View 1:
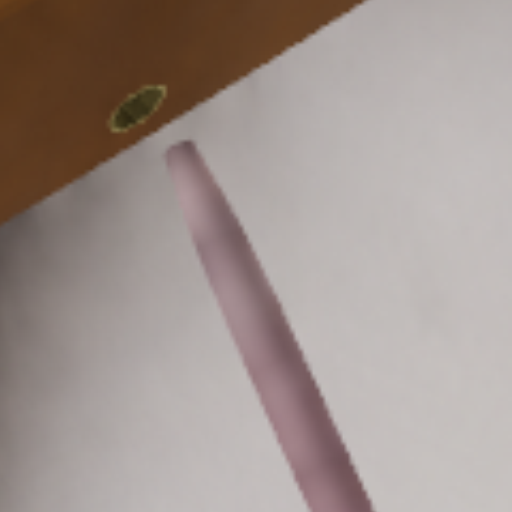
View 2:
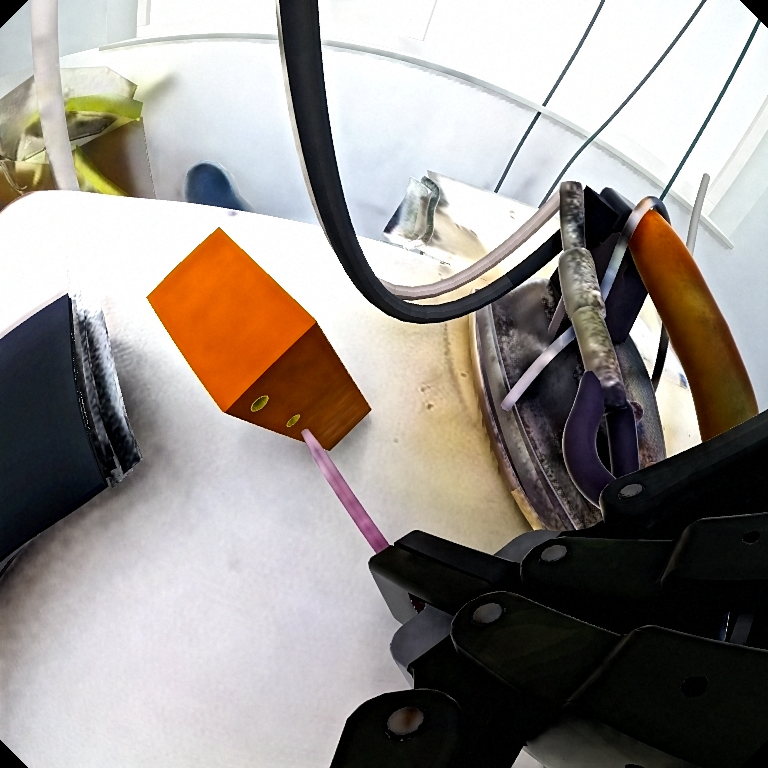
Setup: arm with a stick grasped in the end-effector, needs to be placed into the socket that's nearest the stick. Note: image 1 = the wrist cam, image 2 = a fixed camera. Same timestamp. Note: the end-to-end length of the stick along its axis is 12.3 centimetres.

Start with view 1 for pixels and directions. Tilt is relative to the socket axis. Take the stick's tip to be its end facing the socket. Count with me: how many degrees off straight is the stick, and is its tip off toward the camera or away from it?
3 degrees, toward the camera.
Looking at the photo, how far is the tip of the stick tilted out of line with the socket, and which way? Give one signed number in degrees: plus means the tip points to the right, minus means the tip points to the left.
14°
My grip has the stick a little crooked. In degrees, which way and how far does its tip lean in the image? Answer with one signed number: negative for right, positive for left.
-14°
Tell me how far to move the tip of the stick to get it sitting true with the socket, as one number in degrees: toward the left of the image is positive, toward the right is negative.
14°
